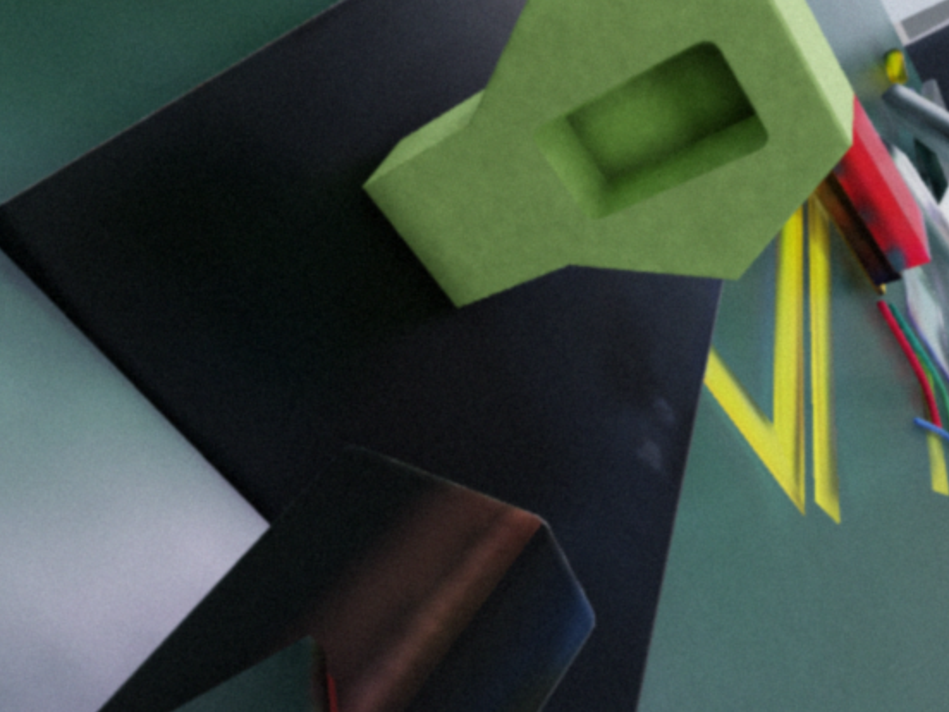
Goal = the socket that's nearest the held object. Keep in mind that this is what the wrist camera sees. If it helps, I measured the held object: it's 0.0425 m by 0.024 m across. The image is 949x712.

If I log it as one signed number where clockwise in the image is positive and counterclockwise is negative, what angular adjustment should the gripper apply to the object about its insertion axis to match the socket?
-16°
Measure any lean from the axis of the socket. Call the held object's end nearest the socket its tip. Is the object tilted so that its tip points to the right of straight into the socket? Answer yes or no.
yes
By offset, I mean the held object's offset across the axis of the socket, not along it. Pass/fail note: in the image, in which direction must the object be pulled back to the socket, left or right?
Right
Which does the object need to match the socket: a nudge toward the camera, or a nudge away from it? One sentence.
It needs a nudge toward the camera.
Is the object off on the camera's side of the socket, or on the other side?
the other side
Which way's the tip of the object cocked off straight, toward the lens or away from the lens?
Toward
